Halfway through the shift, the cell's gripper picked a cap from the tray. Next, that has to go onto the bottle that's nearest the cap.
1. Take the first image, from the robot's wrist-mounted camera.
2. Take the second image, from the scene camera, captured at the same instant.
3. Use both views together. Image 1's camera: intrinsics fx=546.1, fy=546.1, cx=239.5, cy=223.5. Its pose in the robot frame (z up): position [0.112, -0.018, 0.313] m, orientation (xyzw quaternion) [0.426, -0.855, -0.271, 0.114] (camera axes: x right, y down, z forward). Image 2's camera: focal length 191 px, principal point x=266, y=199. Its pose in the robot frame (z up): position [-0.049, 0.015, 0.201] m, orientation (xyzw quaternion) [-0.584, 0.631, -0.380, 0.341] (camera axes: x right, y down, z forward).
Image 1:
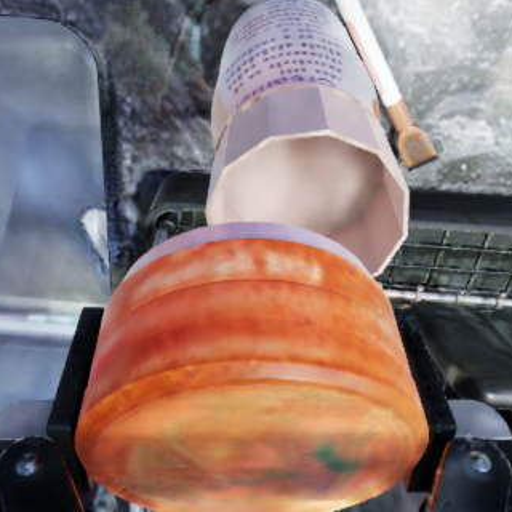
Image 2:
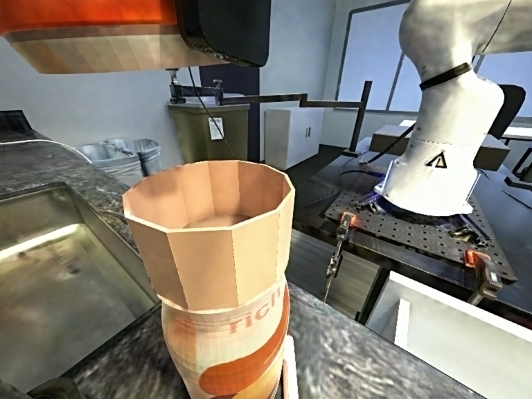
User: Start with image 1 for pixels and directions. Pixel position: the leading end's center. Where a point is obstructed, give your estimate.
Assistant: x=246, y=313

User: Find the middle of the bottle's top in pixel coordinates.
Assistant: x=306, y=223

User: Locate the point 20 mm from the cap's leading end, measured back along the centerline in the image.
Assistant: x=248, y=384

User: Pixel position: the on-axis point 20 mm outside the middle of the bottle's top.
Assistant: x=311, y=262

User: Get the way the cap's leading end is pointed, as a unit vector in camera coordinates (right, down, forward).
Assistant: [-0.02, -0.70, 0.72]

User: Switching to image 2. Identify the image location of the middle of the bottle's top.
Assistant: x=215, y=183

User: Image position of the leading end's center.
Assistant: x=164, y=62

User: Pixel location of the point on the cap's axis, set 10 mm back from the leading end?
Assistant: x=153, y=24

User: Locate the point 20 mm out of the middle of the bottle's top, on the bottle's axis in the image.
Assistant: x=209, y=132

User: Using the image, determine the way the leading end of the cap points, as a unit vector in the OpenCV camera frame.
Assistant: [0.04, 0.78, 0.62]

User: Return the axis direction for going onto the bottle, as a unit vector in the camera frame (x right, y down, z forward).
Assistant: [-0.01, 0.88, 0.48]

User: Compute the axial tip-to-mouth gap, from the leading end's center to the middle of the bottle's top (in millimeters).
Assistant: 41.6

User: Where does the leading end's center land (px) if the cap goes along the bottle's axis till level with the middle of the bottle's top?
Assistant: x=186, y=174

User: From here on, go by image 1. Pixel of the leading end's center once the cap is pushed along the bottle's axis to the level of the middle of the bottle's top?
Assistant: x=250, y=223

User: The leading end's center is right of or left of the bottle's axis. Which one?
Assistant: Left

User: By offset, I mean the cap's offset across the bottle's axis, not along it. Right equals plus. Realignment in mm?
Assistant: 18.0 mm

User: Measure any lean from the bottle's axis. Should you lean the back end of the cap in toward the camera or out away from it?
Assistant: toward

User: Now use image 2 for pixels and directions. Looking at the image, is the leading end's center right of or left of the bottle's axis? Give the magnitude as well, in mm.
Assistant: 11.2 mm left

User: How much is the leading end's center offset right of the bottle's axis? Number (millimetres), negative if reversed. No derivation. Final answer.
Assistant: -11.2
